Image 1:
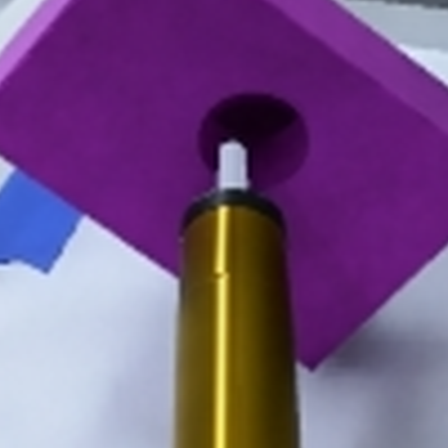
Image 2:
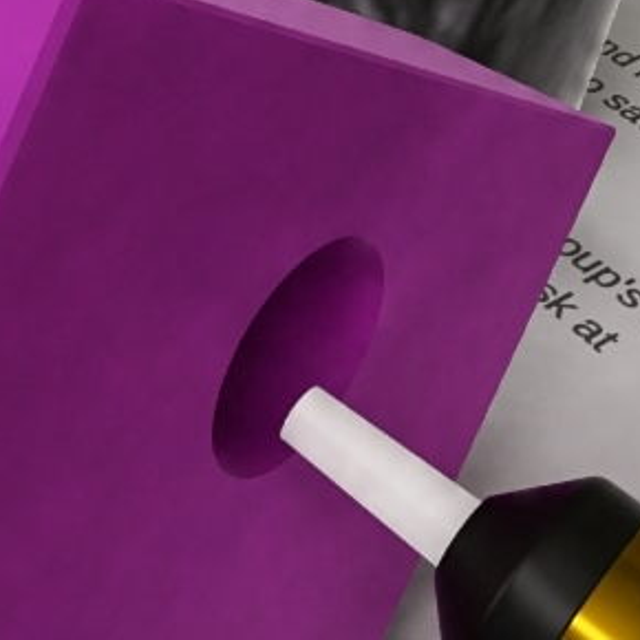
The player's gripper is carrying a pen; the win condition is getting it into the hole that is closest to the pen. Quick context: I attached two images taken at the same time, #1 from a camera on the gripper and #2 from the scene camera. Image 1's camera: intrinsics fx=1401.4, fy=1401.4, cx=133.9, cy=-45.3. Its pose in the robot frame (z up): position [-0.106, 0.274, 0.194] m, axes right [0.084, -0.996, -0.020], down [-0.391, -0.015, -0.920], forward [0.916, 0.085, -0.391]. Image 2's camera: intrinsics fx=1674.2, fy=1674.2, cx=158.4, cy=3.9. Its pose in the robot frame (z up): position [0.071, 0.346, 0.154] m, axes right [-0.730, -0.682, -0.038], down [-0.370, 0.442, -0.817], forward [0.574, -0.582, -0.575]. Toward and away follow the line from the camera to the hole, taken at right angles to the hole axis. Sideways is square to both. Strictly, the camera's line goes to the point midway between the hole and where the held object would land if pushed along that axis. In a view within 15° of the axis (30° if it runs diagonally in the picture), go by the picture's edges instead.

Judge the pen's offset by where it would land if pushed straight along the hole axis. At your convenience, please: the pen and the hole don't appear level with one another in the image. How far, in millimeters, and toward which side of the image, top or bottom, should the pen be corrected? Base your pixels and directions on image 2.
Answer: Toward the top, 3.6 mm

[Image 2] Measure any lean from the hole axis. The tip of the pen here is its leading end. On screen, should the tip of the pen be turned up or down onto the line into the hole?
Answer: down

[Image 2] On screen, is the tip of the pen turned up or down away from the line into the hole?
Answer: up

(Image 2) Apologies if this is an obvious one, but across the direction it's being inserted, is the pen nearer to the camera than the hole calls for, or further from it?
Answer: nearer

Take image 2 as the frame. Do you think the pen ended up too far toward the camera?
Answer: Yes

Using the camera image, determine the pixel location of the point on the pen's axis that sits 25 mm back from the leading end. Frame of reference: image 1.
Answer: [233, 245]

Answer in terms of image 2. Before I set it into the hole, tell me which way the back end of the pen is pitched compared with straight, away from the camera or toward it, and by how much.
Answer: Away from the camera by 9°

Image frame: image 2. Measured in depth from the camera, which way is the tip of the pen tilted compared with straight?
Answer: Toward the camera

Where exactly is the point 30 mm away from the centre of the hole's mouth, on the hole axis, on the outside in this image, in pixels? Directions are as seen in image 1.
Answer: [252, 230]

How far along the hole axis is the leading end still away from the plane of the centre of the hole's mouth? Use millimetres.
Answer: 3.1 mm

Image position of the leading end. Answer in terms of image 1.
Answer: [232, 151]

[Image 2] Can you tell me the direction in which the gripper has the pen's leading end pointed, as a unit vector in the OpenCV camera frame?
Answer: [-0.75, -0.49, 0.45]

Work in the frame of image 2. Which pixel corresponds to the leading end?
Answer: [300, 412]

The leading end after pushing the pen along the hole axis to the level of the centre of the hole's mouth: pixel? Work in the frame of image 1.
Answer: [232, 143]

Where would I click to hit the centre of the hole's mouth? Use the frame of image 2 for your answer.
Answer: [302, 358]

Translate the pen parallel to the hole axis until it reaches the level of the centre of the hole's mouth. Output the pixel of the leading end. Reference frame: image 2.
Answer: [269, 392]

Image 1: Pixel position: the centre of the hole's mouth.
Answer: [253, 141]

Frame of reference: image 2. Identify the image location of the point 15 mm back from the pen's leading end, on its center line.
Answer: [462, 537]
